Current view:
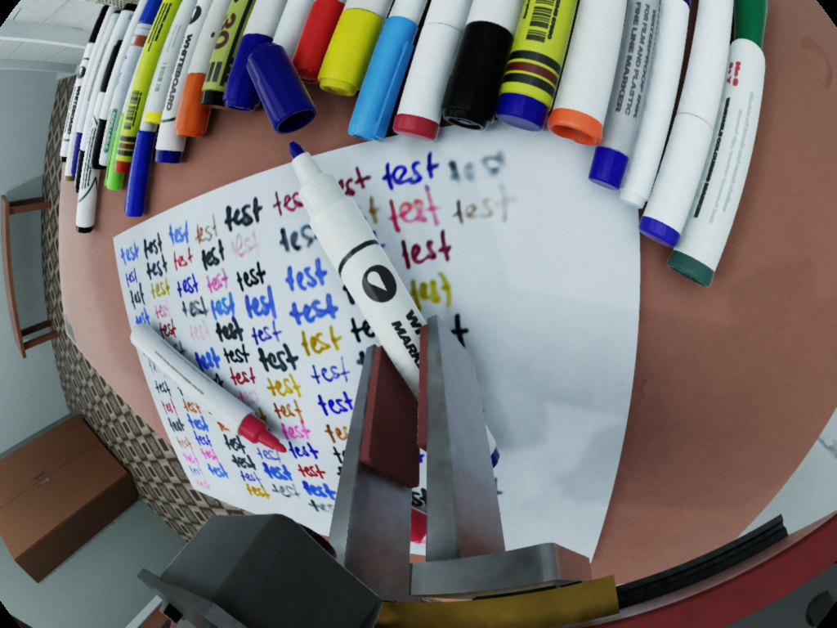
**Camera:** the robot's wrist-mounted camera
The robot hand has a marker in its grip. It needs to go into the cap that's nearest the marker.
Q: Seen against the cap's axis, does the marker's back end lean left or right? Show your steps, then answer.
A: Leading end at (290, 141)
50 mm back along its center line: (367, 272)
If it were straight, that would be at (358, 277)
The difference has a component of 9.9 px right
At about 3.19 px/mm, that's 9.9 / 3.19 = 3.1 mm
Its back end leans asin(3.1 / 50) = 4° that way, so its leading end points left
=> right
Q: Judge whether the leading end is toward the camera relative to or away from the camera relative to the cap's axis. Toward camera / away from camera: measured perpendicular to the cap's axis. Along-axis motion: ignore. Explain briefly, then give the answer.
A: Leading end at (290, 141), cap at (296, 121)
Gap along the axis ≈ 9.3 mm
Pushed straight in, it lands at (280, 118)
Its miss has a component of 9.9 px toward the camera
Scale that way ≈ 1.16 px/mm
Offset = 9.9 / 1.16 = 8.5 mm
=> toward
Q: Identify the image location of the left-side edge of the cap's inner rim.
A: (278, 130)
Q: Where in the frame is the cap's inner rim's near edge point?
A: (293, 114)
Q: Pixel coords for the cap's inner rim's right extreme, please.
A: (313, 113)
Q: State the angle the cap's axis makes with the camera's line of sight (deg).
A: 66 deg
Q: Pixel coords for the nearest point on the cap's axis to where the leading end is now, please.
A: (306, 143)
